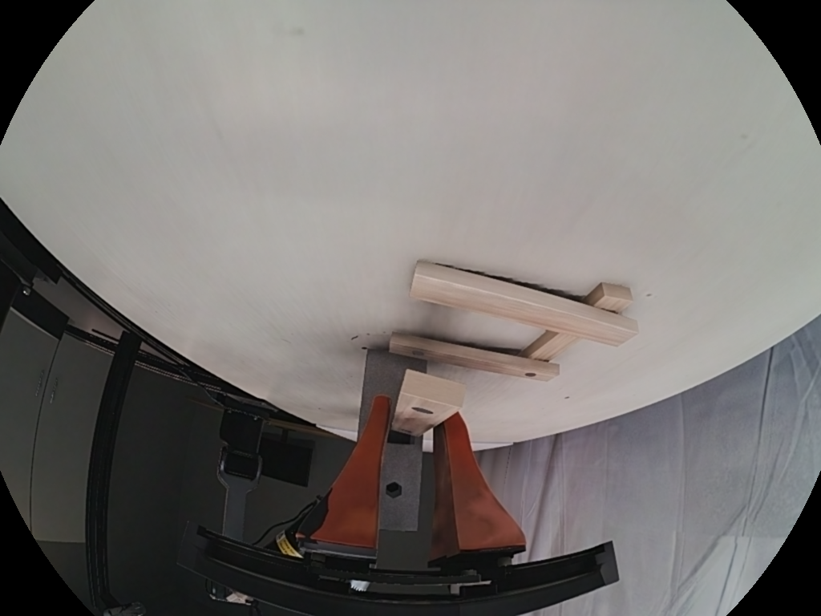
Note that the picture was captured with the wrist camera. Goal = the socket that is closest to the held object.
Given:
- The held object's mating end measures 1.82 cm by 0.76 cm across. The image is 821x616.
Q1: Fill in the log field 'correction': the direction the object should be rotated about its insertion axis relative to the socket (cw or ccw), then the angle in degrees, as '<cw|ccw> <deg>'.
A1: ccw 11
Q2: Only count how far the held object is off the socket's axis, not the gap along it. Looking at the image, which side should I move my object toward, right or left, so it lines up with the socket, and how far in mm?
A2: Left, 4.9 mm
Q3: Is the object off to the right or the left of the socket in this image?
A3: The right
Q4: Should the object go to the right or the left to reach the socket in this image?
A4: The left
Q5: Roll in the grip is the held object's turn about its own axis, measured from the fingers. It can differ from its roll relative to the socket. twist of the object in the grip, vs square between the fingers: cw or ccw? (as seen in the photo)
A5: cw
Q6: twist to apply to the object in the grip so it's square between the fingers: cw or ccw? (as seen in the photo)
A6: ccw
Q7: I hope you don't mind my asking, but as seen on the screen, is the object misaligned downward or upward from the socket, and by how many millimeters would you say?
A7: Upward, 4.6 mm
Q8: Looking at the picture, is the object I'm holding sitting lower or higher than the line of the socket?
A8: higher
